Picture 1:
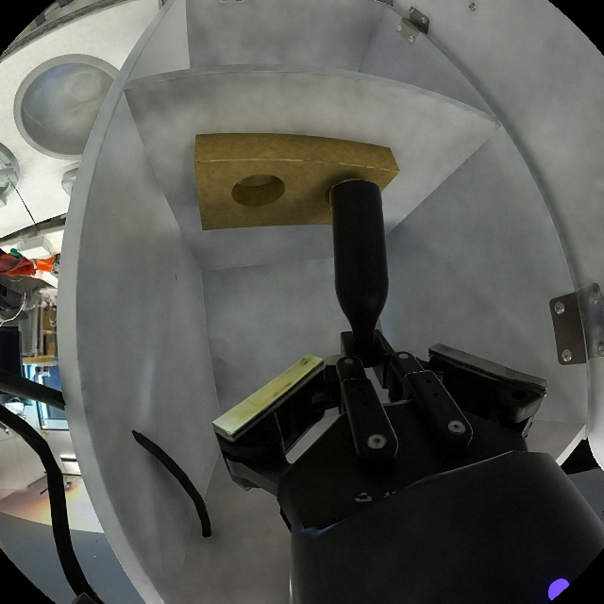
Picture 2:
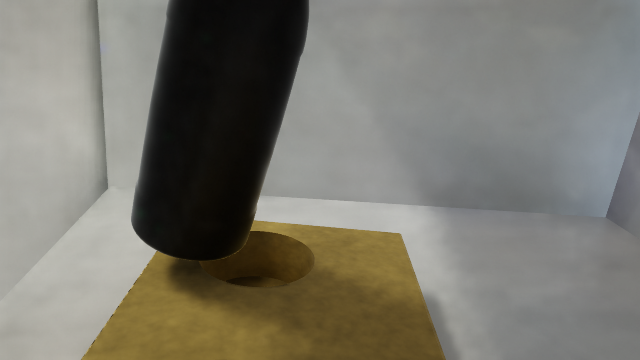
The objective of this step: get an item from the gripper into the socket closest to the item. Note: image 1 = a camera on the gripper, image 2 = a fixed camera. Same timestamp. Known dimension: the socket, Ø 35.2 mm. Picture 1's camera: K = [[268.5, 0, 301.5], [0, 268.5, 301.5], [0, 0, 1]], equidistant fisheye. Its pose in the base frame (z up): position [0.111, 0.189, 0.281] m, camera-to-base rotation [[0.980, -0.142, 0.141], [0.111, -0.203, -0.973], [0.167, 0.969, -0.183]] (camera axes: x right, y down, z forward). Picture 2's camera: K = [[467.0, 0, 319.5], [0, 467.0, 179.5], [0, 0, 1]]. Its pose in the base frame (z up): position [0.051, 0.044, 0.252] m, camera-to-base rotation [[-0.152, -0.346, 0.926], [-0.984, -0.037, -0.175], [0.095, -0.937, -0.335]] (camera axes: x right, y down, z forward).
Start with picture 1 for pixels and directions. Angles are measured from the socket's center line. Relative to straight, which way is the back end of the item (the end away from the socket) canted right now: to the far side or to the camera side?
Far side

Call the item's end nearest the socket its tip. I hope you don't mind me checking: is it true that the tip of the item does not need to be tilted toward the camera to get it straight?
Yes

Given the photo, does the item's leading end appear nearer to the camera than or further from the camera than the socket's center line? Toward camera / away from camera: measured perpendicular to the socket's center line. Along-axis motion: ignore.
Nearer
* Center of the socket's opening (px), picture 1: (348, 193)
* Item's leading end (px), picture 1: (354, 189)
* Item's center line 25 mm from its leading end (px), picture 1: (358, 227)
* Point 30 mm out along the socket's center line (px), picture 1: (358, 230)
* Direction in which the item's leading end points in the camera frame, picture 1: [-0.04, -1.00, 0.00]
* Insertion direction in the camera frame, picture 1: [-0.17, -0.97, 0.18]
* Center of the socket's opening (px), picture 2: (257, 256)
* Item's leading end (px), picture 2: (190, 230)
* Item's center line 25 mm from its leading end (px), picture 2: (208, 151)
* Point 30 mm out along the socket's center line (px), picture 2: (263, 163)
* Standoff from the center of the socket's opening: 10.1 mm
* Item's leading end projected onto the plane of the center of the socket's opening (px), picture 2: (190, 261)
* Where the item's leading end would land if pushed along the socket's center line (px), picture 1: (350, 176)
